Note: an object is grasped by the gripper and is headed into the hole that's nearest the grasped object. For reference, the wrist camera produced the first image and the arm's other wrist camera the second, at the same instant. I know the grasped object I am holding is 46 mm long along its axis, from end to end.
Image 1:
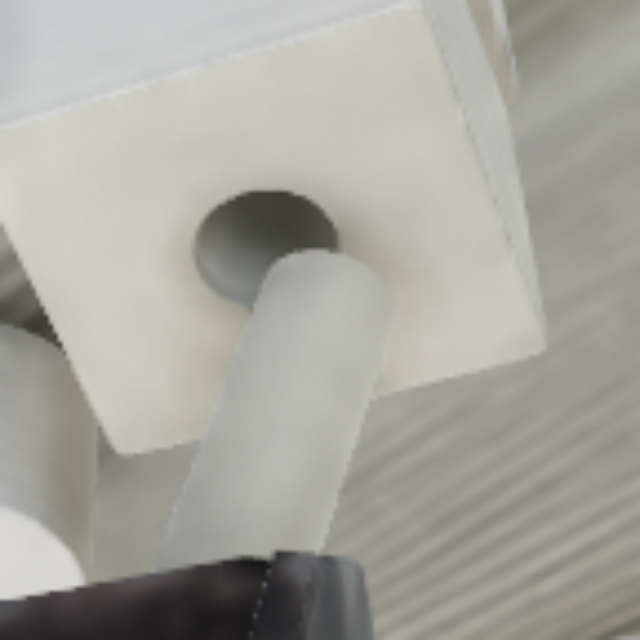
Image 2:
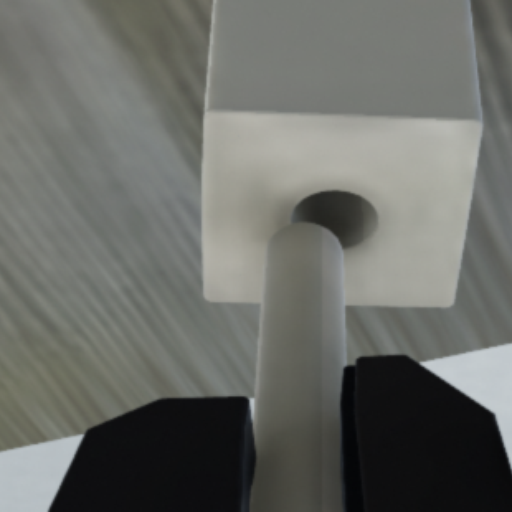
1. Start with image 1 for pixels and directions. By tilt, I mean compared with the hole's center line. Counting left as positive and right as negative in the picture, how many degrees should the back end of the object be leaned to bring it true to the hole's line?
-17.2°

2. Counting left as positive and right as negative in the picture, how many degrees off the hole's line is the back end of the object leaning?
17.2°

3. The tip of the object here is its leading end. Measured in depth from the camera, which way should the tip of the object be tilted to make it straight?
Away from the camera

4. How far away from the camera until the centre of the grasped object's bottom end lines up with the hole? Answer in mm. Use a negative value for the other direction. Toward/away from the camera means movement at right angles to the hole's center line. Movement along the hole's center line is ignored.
-2
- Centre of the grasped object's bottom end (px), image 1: (331, 295)
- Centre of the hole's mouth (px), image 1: (266, 250)
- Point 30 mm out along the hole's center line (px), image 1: (280, 592)
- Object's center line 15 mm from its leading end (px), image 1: (268, 470)
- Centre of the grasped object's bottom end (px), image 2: (303, 254)
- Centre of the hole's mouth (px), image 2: (334, 221)
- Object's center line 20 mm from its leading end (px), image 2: (301, 363)
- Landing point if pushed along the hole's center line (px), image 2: (303, 239)
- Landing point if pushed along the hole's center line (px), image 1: (329, 275)

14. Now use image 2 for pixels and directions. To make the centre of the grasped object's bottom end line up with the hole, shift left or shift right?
Right

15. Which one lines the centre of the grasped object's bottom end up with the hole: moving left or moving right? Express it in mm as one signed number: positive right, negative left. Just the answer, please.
3
